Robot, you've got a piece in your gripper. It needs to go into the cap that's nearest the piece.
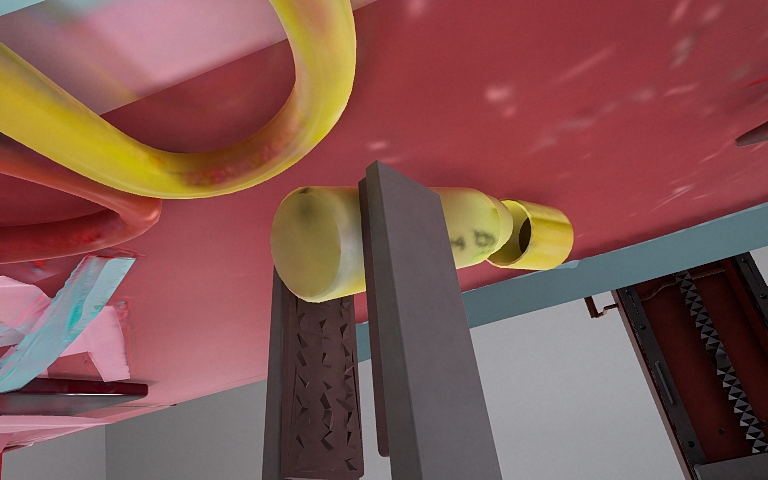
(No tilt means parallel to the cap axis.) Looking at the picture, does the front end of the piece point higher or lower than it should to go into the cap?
higher

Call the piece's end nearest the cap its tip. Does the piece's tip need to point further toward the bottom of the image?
Yes

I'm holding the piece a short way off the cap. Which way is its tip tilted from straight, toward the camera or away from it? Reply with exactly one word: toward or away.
away

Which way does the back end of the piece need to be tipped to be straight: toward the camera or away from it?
The back end needs to be tipped away from the camera.

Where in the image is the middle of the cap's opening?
x=504, y=232

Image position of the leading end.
x=488, y=223

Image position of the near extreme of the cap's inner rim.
x=531, y=236

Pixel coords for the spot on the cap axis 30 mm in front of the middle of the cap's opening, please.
x=445, y=224

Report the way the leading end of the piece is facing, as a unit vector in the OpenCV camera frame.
[0.63, -0.08, 0.78]

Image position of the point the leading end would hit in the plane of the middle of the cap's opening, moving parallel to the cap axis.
x=504, y=226

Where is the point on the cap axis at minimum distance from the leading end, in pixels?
x=489, y=230
